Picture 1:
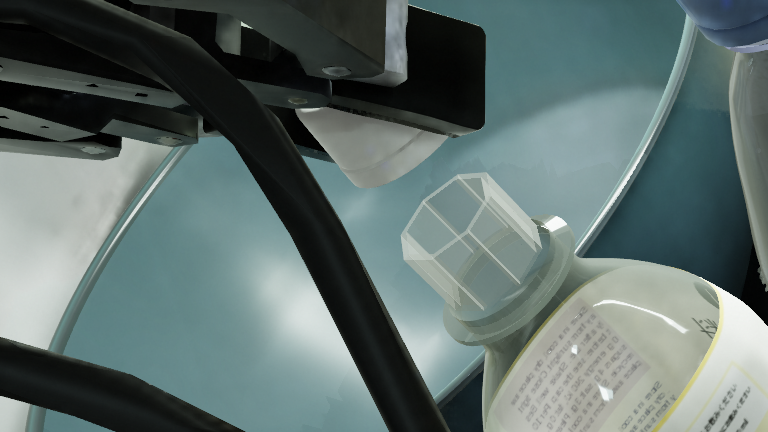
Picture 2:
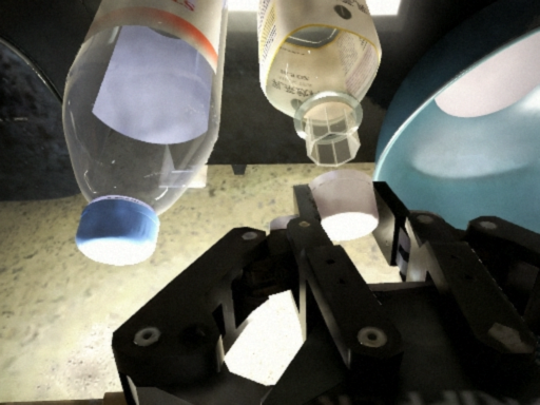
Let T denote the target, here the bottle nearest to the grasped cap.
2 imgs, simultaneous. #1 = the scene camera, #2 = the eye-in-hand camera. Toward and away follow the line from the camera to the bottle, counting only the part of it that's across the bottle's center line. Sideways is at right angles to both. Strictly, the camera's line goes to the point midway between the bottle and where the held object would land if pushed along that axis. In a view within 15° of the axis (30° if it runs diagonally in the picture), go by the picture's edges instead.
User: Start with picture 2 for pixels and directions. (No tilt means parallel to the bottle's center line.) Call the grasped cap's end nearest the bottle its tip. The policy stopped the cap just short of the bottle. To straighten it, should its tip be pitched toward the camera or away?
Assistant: Its tip should be pitched away from the camera.

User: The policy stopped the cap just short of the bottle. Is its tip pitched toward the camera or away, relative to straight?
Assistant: Its tip is pitched toward the camera.

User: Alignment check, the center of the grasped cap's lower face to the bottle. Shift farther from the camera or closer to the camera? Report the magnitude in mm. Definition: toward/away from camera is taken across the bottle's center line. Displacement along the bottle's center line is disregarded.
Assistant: Closer, 8.7 mm

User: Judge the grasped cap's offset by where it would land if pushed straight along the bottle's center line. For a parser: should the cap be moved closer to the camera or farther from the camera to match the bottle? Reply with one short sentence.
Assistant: It should be moved closer to the camera.
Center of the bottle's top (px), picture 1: [444, 216]
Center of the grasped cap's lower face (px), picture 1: [409, 136]
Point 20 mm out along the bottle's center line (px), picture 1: [380, 150]
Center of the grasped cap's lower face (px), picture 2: [339, 187]
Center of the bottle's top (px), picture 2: [333, 150]
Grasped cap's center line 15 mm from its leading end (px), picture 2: [343, 217]
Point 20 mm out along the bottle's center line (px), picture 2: [339, 185]
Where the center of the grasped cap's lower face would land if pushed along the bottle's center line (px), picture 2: [334, 162]
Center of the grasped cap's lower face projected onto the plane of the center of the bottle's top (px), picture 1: [456, 185]

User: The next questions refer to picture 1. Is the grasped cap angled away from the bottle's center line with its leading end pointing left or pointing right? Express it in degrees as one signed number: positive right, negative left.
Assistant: -3

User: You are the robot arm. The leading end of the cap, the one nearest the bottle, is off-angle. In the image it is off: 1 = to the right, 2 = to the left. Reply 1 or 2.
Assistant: 2
